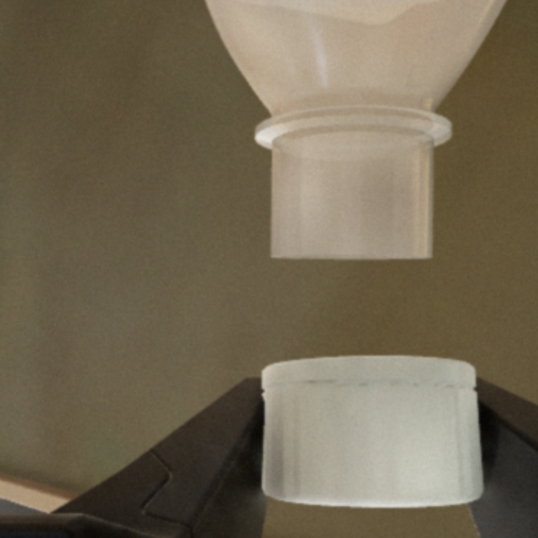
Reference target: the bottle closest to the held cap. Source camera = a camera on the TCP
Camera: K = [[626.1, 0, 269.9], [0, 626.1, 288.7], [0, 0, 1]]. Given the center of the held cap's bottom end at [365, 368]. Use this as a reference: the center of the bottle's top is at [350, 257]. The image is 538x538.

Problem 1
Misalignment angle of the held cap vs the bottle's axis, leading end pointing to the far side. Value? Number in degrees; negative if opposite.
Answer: +14
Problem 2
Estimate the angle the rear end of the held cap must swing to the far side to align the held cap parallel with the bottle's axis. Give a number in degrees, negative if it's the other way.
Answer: +14
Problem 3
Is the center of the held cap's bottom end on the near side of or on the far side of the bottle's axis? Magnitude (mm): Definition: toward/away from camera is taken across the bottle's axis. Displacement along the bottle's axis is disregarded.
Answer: Can't tell exactly from this view: probably between 16.0 mm to the near side and 11.0 mm to the far side. I'd look again from closer, or from another side.
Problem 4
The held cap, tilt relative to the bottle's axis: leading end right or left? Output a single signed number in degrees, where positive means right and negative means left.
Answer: -2
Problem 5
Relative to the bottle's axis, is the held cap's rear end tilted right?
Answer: Yes
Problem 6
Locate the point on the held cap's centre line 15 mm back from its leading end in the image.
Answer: [369, 468]
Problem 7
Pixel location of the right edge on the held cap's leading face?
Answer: [472, 367]
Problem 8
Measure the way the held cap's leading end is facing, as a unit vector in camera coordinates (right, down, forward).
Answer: [0.00, -0.97, 0.23]
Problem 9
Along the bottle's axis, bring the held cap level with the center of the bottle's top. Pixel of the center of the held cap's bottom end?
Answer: [367, 257]
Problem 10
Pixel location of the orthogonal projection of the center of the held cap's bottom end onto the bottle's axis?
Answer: [349, 368]
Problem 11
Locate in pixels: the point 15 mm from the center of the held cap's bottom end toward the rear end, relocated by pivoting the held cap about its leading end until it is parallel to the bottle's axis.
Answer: [364, 464]
